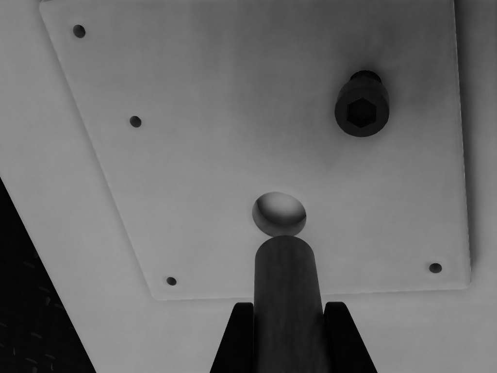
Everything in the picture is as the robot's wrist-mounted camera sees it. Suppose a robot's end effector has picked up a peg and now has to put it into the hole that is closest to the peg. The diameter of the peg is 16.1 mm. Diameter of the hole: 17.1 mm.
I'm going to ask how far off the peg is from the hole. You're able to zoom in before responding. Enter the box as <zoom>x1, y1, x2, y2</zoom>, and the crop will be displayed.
<zoom>120, 63, 430, 373</zoom>
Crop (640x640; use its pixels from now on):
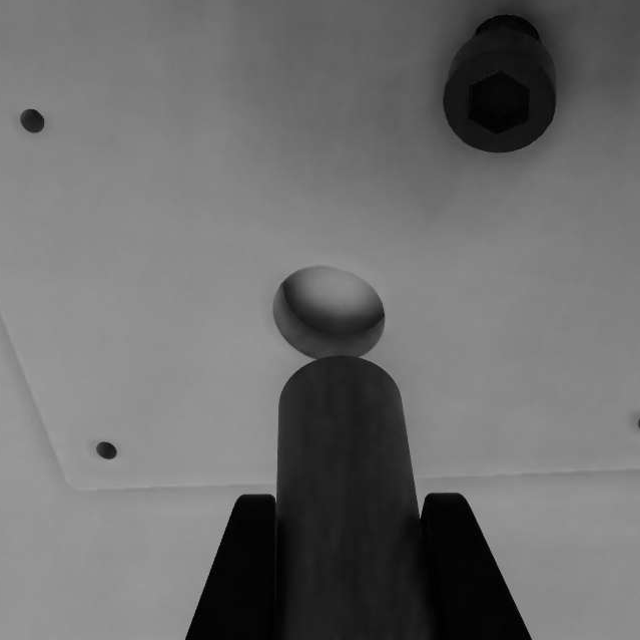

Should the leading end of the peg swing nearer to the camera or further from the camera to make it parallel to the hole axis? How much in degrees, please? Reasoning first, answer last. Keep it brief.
Leading end at (340, 406)
30 mm back along its center line: (350, 565)
If it were straight, that would be at (294, 572)
The difference has a component of 19.7 px nearer to the camera
At about 6.68 px/mm, that's 19.7 / 6.68 = 2.9 mm
Its back end leans asin(2.9 / 30) = 6° that way, so its leading end points further from the camera
So: 6° nearer

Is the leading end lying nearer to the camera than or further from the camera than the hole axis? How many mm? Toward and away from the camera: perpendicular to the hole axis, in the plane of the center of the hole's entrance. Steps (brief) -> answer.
Leading end at (340, 406), hole at (328, 314)
Gap along the axis ≈ 25.8 mm
Pushed straight in, it lands at (368, 303)
Its miss has a component of 22.9 px nearer to the camera
Scale that way ≈ 5.52 px/mm
Offset = 22.9 / 5.52 = 4.1 mm
So: 4.1 mm nearer

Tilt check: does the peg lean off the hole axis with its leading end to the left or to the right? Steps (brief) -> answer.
Leading end at (340, 406)
30 mm back along its center line: (350, 565)
If it were straight, that would be at (294, 572)
The difference has a component of 51.3 px to the right
At about 9.39 px/mm, that's 51.3 / 9.39 = 5.5 mm
Its back end leans asin(5.5 / 30) = 11° that way, so its leading end points to the left
So: Left

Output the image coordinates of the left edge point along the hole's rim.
(274, 298)

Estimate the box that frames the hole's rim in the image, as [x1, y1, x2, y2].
[273, 265, 384, 361]

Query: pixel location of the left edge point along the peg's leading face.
(280, 393)

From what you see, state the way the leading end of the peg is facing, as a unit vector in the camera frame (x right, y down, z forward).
[0.02, -0.44, 0.90]

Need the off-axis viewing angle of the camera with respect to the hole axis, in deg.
34

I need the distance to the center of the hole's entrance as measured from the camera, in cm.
17.1 cm
